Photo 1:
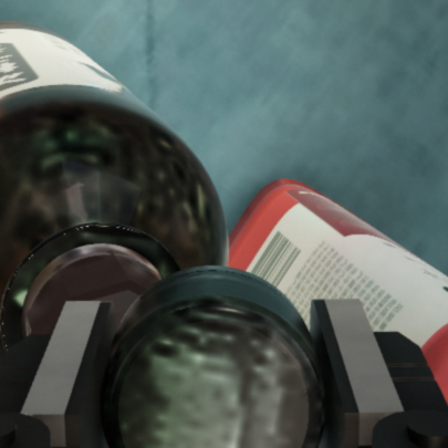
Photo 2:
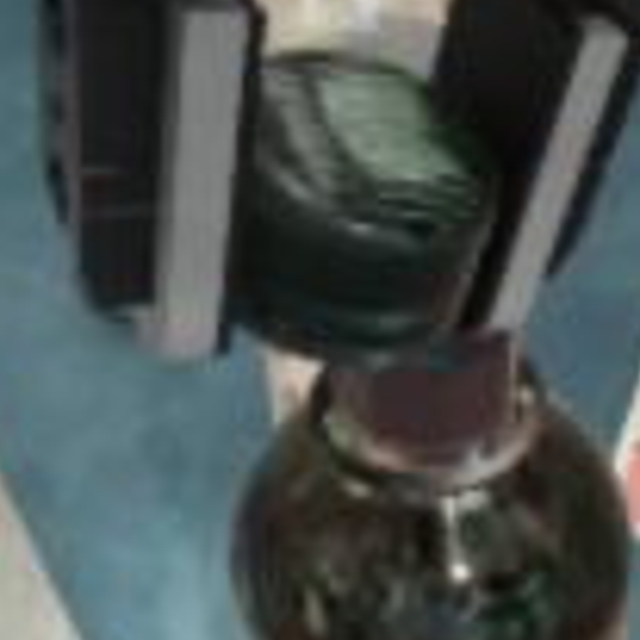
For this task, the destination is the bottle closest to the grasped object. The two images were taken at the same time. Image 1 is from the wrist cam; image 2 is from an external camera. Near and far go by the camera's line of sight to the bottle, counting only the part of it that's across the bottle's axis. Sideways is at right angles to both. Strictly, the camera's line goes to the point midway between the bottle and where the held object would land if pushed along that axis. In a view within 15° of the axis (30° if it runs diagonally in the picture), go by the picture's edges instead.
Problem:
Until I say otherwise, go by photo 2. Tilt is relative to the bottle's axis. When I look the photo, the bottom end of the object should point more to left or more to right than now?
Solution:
right
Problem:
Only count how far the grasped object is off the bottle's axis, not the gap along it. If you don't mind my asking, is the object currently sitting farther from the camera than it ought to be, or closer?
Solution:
closer
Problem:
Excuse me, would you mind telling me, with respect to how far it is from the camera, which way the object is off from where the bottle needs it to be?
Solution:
Too near the camera
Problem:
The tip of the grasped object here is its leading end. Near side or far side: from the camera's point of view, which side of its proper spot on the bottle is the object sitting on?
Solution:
Near side
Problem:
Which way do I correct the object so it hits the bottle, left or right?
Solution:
right
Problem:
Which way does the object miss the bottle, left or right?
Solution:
left
